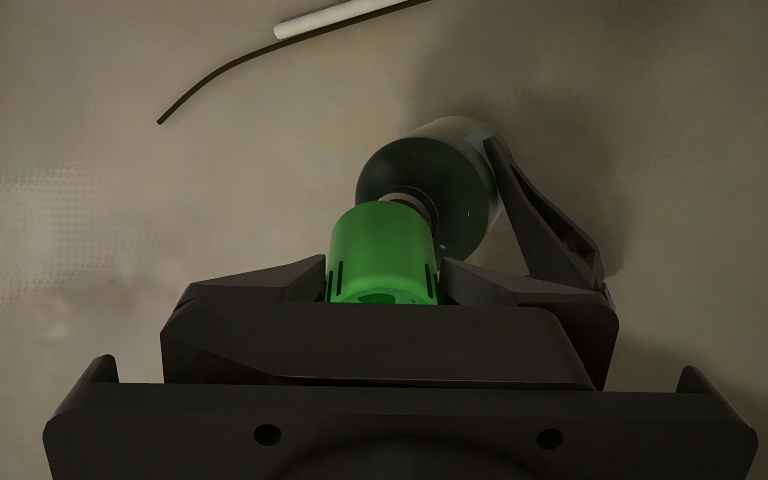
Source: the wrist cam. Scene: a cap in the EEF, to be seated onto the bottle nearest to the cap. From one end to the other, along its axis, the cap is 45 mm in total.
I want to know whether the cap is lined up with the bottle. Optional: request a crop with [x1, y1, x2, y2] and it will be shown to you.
[300, 160, 460, 320]
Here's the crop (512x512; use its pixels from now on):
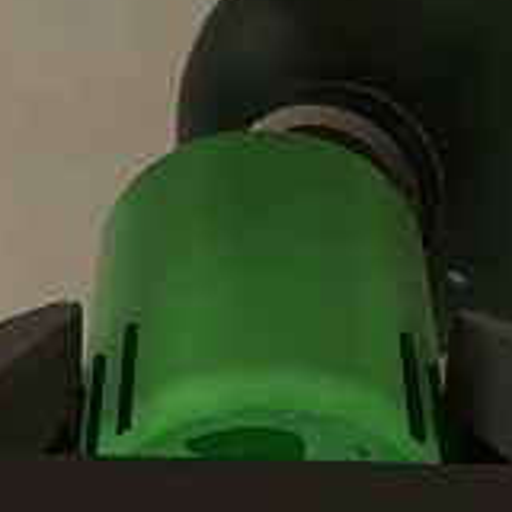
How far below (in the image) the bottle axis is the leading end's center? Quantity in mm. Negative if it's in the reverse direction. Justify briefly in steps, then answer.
Leading end at (260, 267), bottle at (317, 208)
Gap along the axis ≈ 20.1 mm
Pushed straight on, it lands at (318, 214)
Its miss has a component of 6.4 px toward the bottom of the picture
Scale that way ≈ 7.82 px/mm
Offset = 6.4 / 7.82 = 0.8 mm
=> 0.8
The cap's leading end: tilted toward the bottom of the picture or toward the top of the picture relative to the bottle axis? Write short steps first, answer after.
Leading end at (260, 267)
30 mm back along its center line: (262, 442)
If it were straight, that would be at (153, 364)
The difference has a component of 75.6 px toward the bottom of the picture
At about 9.33 px/mm, that's 75.6 / 9.33 = 8.1 mm
Its rear end leans asin(8.1 / 30) = 16° that way, so its leading end points toward the top of the picture
=> up
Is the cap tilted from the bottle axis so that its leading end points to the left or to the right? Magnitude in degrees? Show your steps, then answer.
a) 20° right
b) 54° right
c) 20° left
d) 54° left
Leading end at (260, 267)
30 mm back along its center line: (262, 442)
If it were straight, that would be at (153, 364)
The difference has a component of 98.6 px to the right
At about 9.54 px/mm, that's 98.6 / 9.54 = 10.3 mm
Its rear end leans asin(10.3 / 30) = 20° that way, so its leading end points to the left
=> c
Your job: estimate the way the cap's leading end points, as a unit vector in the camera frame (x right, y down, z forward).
[-0.01, -0.57, 0.82]
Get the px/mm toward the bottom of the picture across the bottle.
7.8
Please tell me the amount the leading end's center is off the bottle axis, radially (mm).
0.8
